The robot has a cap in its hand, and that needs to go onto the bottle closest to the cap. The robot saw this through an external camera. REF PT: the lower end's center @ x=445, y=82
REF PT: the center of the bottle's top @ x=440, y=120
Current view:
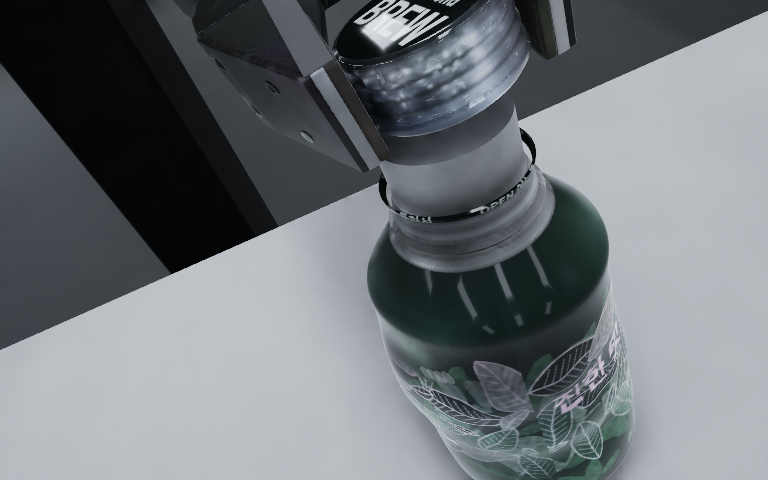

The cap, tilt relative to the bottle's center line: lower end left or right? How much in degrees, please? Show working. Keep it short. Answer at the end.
Lower end at x=445, y=82
10 mm back along its center line: x=426, y=42
If it were straight, that would be at x=433, y=39
The difference has a component of 6.7 px left
At about 4.95 px/mm, that's 6.7 / 4.95 = 1.4 mm
Its back end leans asin(1.4 / 10) = 8° that way, so its lower end points right
So: Right, 8 deg
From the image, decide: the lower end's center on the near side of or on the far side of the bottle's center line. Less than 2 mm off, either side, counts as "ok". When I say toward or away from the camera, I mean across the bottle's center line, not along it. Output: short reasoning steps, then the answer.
Lower end at x=445, y=82, bottle at x=440, y=120
Gap along the axis ≈ 9.2 mm
Pushed straight on, it lands at x=455, y=118
Its miss has a component of 3.0 px to the near side
Scale that way ≈ 2.21 px/mm
Offset = 3.0 / 2.21 = 1.4 mm
So: ok
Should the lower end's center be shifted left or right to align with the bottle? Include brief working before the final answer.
Lower end at x=445, y=82, bottle at x=440, y=120
Gap along the axis ≈ 9.2 mm
Pushed straight on, it lands at x=455, y=118
Its miss has a component of 14.7 px right
Scale that way ≈ 4.45 px/mm
Offset = 14.7 / 4.45 = 3.3 mm
So: Left
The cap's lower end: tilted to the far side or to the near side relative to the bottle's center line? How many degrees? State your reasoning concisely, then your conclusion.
Lower end at x=445, y=82
10 mm back along its center line: x=426, y=42
If it were straight, that would be at x=433, y=39
The difference has a component of 0.3 px to the near side
At about 1.93 px/mm, that's 0.3 / 1.93 = 0.2 mm
Its back end leans asin(0.2 / 10) = 1° that way, so its lower end points to the far side
So: Far side, 1 deg
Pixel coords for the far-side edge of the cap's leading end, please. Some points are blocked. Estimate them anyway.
x=433, y=47
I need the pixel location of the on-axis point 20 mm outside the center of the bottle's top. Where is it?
x=416, y=38
